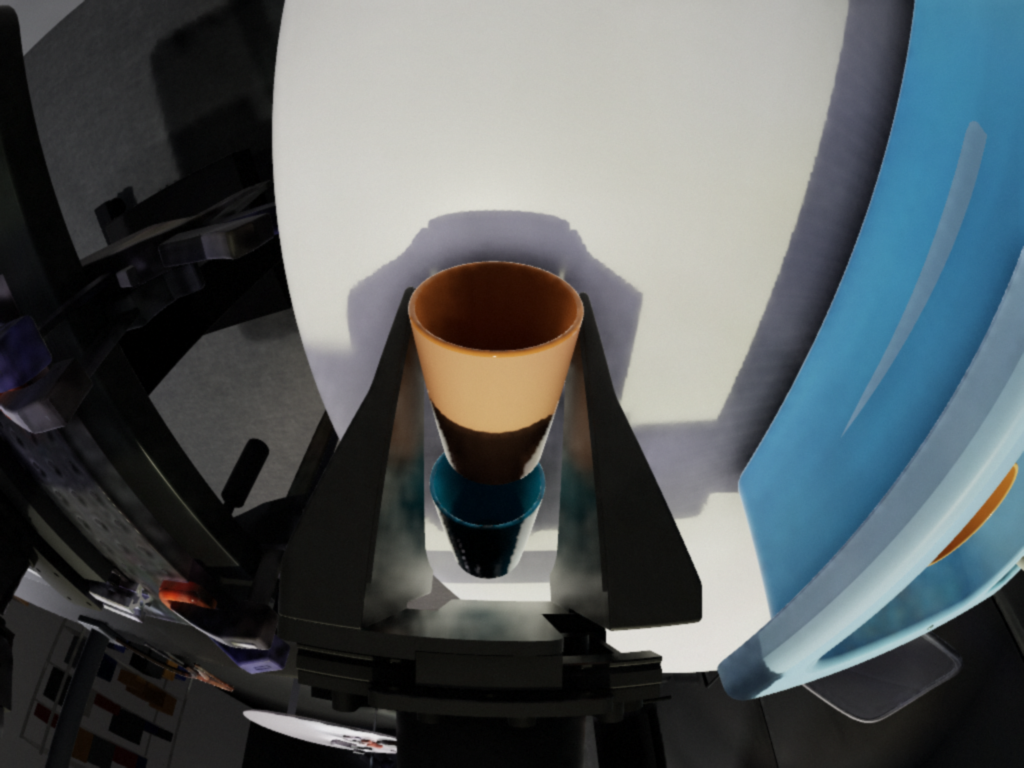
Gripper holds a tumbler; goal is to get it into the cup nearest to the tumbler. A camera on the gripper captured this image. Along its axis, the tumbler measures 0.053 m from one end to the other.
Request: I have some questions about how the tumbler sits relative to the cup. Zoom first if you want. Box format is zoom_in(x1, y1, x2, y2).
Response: zoom_in(310, 170, 690, 550)
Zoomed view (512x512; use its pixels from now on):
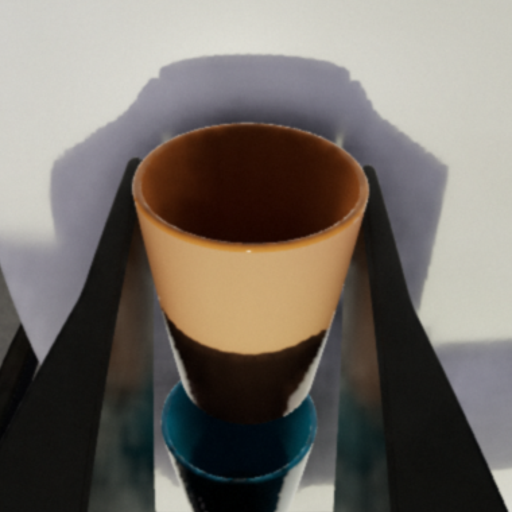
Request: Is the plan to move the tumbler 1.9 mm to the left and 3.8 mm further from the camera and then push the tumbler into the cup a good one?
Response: Yes. It's already straight, so go ahead.
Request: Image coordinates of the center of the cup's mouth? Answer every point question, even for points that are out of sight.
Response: (239, 416)
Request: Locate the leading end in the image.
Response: (247, 373)
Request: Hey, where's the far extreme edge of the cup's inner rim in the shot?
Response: (239, 362)
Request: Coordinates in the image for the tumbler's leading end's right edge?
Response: (312, 373)
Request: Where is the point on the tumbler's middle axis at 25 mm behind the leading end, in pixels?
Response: (248, 293)
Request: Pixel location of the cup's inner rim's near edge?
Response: (238, 478)
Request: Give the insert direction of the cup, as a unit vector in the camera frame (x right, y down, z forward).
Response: [-0.04, 0.76, 0.65]
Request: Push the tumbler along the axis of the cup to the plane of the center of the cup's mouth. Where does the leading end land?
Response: (246, 428)
